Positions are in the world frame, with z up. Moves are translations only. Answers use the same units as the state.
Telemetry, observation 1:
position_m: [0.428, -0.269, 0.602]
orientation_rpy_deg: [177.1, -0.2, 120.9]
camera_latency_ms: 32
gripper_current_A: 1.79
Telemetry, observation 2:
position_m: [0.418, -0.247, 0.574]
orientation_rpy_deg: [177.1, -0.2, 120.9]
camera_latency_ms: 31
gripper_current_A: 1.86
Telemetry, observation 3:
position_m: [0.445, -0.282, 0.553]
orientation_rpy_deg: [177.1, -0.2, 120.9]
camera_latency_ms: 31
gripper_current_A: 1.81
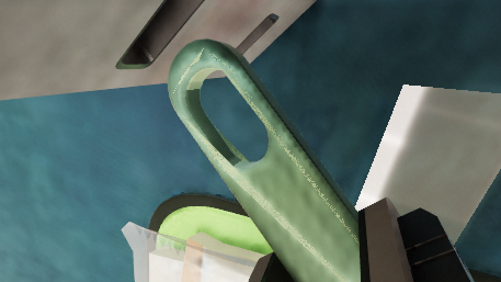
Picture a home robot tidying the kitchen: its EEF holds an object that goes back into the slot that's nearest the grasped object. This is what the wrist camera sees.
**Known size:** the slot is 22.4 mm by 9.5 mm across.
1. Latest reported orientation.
[177.1, -0.2, 120.9]
